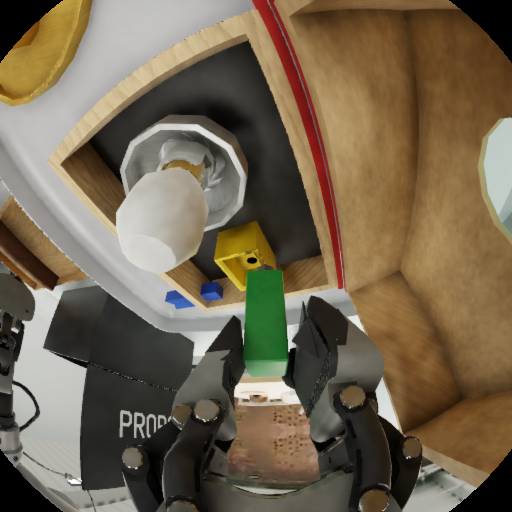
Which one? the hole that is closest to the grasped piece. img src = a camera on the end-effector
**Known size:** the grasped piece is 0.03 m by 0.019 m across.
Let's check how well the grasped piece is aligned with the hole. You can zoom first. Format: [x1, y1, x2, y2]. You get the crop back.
[180, 220, 370, 410]
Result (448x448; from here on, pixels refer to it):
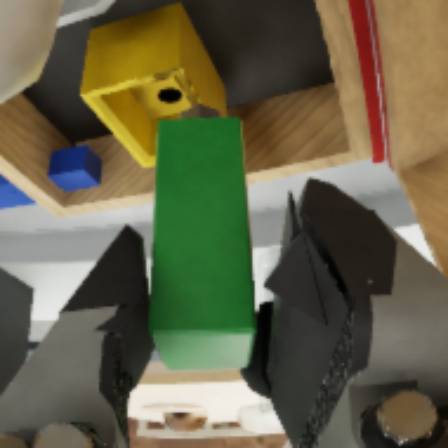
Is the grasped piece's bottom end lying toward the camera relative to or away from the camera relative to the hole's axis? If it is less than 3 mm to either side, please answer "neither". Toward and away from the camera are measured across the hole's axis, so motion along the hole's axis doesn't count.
toward
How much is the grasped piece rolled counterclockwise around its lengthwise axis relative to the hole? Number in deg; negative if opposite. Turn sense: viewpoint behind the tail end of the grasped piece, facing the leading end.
-17
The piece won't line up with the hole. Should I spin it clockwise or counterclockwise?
Spin it 17° counterclockwise.
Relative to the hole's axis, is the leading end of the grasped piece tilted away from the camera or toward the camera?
away
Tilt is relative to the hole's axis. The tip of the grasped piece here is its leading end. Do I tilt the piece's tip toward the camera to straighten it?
Yes.
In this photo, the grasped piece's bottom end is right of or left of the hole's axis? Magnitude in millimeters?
10.7 mm right
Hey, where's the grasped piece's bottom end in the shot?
[201, 131]
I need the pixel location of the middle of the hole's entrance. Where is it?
[159, 125]
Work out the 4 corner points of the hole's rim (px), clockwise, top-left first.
[92, 98], [175, 76], [219, 148], [147, 163]
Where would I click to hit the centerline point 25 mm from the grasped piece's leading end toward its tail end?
[202, 218]
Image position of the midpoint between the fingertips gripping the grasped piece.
[201, 249]
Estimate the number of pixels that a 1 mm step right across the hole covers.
3.8
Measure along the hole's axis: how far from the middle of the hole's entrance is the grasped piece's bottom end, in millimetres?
5.0 mm
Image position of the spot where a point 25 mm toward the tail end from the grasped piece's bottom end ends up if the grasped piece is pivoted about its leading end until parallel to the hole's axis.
[203, 222]
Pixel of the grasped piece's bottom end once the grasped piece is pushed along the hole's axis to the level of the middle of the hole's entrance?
[200, 115]
